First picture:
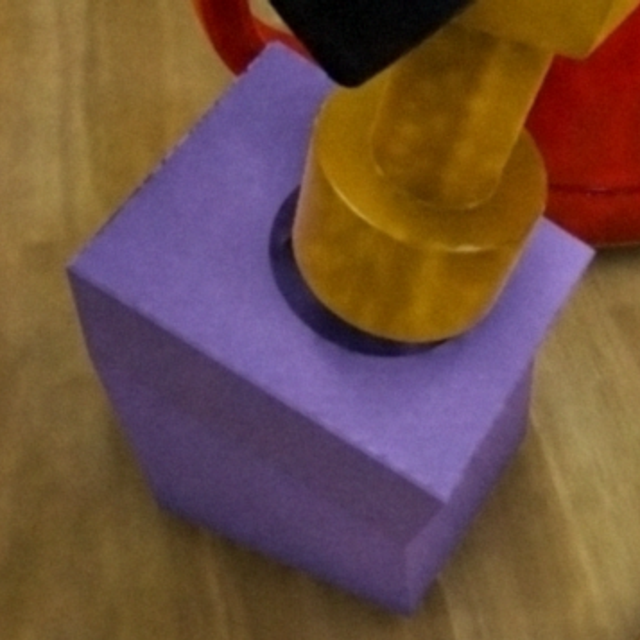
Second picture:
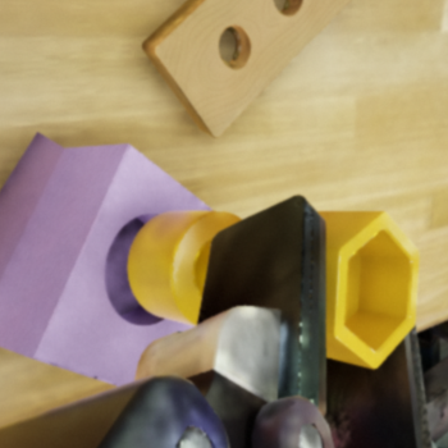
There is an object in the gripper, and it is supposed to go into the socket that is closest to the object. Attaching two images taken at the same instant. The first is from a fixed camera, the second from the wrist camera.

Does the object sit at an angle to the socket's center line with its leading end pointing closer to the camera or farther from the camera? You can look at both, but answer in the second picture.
Farther
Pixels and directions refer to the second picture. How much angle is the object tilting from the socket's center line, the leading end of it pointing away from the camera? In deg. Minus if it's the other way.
9
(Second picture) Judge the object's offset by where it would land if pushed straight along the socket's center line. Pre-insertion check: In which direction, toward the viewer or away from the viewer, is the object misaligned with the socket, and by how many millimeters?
Away from the viewer, 2.1 mm
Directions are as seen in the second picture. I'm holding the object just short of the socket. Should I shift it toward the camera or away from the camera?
I should shift it toward the camera.
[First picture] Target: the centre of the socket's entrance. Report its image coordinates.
[380, 257]
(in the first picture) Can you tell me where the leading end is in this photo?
[400, 254]
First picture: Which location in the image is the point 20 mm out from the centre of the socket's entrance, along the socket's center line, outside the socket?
[406, 182]
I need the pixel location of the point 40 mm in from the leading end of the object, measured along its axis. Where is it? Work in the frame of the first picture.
[483, 19]
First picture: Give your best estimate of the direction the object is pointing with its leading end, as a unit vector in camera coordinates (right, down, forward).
[-0.33, 0.45, 0.83]
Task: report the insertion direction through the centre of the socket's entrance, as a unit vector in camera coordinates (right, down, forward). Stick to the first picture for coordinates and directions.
[-0.31, 0.31, 0.90]
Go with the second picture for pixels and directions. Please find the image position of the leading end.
[174, 264]
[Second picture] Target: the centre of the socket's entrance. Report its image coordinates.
[151, 269]
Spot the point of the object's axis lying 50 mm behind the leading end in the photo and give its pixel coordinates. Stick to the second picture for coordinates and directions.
[314, 283]
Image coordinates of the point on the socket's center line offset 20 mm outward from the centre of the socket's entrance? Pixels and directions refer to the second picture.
[204, 277]
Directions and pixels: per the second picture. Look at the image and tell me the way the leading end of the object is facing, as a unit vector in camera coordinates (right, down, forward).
[-0.68, -0.06, 0.73]
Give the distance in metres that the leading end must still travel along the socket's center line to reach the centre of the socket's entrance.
0.0064 m
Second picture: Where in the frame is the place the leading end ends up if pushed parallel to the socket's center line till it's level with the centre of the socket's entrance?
[158, 262]
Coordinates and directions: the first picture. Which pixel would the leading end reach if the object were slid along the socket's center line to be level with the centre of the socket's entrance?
[391, 275]
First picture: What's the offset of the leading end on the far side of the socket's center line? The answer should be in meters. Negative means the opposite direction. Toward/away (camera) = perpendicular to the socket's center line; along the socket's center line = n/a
-0.0020
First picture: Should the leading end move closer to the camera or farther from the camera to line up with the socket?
Farther
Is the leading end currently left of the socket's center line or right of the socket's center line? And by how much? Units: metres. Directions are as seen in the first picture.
Right, 0.0024 m
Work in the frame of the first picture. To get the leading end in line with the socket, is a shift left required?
Yes
